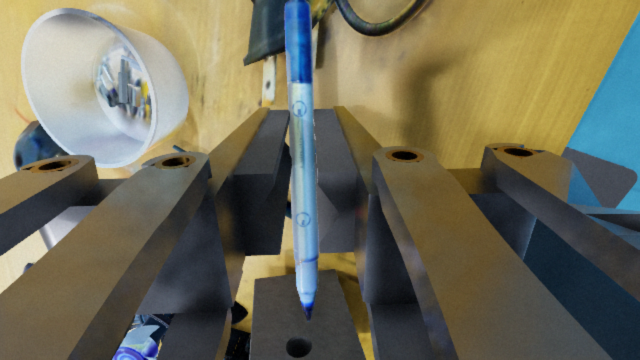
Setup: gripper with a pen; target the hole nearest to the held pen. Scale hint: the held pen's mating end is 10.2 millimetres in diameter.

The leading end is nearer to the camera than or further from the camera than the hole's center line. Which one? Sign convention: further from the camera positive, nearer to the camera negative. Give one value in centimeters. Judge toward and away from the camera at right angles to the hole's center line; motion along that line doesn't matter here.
0.07

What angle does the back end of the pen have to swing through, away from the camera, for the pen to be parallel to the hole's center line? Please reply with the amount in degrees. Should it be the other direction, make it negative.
-11

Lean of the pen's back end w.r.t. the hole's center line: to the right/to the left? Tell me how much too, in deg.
Right, 1°
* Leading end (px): (308, 321)
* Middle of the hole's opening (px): (298, 346)
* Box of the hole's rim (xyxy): [285, 335, 312, 357]
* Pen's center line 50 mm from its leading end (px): (304, 204)
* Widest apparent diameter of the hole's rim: 26 px
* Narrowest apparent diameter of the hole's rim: 22 px
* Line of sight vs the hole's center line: 42°
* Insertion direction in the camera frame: [0.03, 0.94, 0.34]
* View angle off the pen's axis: 56°
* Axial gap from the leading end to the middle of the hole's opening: 1.20 cm
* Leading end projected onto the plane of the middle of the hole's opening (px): (309, 343)
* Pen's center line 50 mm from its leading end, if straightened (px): (302, 213)
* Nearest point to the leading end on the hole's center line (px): (297, 324)
